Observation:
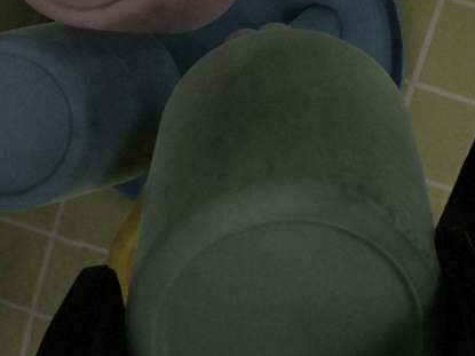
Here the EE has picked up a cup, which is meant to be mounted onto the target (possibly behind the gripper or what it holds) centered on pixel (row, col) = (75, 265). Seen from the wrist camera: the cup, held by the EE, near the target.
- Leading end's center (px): (288, 153)
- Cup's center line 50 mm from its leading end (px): (287, 242)
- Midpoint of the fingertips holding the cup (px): (287, 273)
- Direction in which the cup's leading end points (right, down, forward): [-0.07, -0.25, 0.97]
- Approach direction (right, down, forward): [0.06, -0.13, 0.99]

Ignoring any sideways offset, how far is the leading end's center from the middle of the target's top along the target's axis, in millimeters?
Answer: Can't tell exactly when looking along the axis: probably 7 to 28 mm. A look from the side would help.
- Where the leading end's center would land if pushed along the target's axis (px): (293, 143)

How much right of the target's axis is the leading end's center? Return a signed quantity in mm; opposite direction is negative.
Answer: 8.3

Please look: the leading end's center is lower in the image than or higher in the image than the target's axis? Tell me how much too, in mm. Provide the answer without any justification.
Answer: Lower, 21.6 mm

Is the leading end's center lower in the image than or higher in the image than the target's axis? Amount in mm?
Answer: Lower, 21.6 mm

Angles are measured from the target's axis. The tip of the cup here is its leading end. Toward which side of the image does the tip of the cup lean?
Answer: Left

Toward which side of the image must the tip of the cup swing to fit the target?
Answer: Right

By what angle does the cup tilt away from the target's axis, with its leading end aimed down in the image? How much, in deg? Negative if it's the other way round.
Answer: -7.3
